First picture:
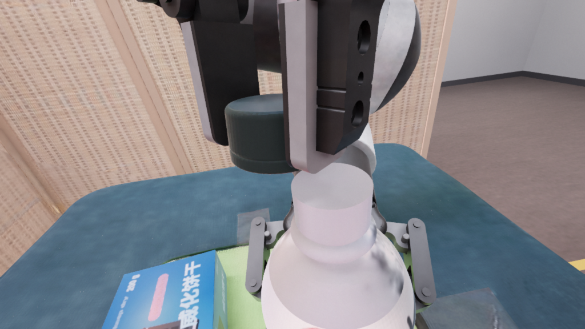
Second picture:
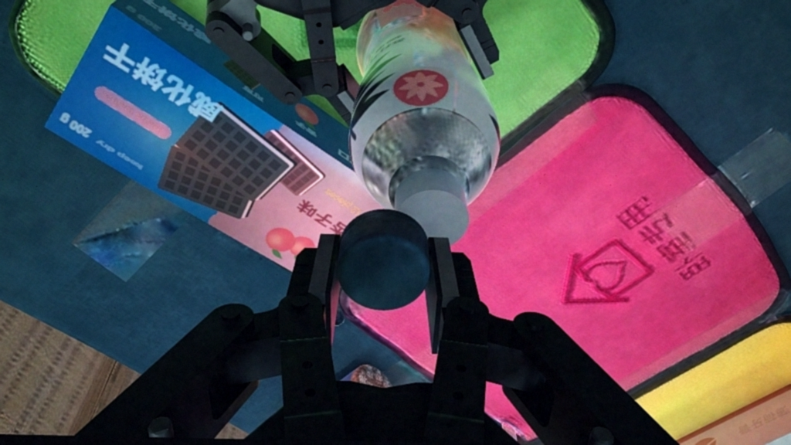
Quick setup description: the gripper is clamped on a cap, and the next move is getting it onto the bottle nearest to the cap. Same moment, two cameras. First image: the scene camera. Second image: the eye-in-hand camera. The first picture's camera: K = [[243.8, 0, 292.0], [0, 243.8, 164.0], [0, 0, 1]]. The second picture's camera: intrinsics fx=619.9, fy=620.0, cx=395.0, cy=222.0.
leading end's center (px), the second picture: (383, 247)
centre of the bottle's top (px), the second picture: (432, 221)
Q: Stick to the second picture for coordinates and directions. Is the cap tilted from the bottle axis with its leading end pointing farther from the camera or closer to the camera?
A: farther
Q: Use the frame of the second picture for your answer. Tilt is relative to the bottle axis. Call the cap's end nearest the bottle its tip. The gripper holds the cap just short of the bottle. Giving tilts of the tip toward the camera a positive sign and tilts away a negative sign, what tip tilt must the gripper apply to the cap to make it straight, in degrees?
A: +5°
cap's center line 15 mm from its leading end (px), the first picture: (274, 109)
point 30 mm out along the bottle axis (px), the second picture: (437, 274)
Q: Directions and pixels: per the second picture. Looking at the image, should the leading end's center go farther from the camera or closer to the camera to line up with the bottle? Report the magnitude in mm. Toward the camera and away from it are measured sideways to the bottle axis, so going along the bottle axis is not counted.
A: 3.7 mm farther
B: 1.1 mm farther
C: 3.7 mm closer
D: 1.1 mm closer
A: C
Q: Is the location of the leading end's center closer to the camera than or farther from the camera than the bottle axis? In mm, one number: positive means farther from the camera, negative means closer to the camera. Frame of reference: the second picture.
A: 3.7
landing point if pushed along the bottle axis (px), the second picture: (384, 232)
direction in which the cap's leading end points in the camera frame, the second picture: [-0.01, -0.50, 0.87]
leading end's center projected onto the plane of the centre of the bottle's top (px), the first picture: (281, 176)
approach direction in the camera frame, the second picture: [-0.01, -0.57, 0.82]
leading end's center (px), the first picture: (278, 153)
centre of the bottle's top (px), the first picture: (331, 182)
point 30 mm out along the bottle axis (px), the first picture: (328, 91)
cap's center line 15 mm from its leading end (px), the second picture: (383, 271)
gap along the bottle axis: 9.3 mm
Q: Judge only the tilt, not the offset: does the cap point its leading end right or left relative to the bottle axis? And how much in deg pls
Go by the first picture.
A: left, 3°
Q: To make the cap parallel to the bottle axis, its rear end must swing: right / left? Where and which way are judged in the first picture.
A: left
